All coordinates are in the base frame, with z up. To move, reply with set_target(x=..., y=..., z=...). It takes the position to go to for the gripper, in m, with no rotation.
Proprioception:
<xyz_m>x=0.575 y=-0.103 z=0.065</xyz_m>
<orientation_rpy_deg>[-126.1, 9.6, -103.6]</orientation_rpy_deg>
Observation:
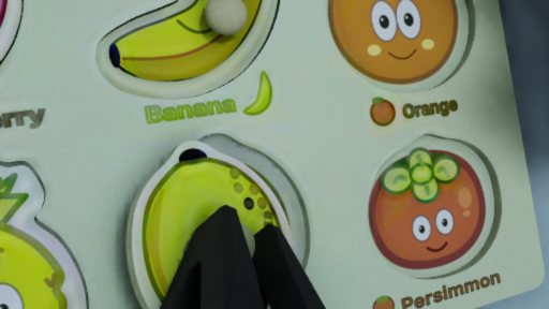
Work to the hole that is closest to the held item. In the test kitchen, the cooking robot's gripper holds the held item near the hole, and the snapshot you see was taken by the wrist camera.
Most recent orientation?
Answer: [-126.1, 9.6, -103.6]

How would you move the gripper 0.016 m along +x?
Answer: set_target(x=0.591, y=-0.103, z=0.065)
